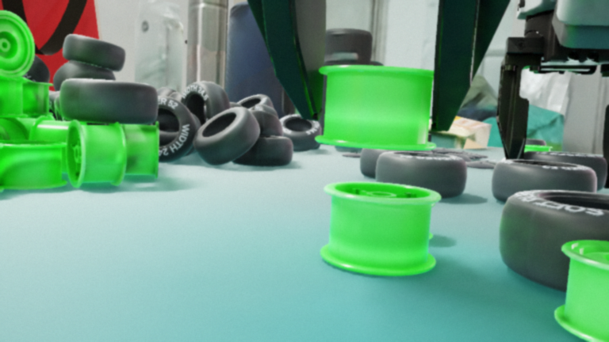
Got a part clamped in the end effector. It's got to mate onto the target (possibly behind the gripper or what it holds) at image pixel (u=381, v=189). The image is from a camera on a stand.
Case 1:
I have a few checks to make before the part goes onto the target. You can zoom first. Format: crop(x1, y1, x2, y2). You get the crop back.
crop(260, 30, 480, 250)
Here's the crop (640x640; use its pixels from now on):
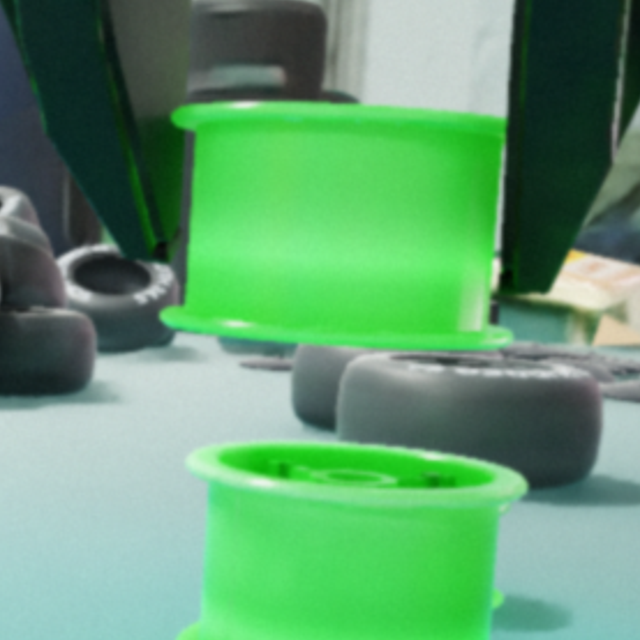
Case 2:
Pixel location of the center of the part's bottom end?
[333, 332]
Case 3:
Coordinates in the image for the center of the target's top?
[354, 464]
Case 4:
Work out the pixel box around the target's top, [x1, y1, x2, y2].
[186, 440, 528, 494]
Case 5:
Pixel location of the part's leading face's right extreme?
[511, 344]
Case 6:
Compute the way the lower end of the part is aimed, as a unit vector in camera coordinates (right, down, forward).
[-0.05, 0.99, 0.13]
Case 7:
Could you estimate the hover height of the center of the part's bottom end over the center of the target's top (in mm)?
13.3 mm
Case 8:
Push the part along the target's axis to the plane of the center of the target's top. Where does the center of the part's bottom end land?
[324, 467]
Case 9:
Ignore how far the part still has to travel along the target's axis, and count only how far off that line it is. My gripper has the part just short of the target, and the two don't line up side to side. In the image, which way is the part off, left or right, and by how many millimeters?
Left, 2.9 mm
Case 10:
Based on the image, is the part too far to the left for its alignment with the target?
Yes
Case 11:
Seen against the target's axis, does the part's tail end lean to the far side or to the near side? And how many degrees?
Near side, 1°
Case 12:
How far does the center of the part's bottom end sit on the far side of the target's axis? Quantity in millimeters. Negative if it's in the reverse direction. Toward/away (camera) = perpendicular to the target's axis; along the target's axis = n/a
-3.7
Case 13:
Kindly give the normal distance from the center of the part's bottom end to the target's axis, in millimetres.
4.7 mm
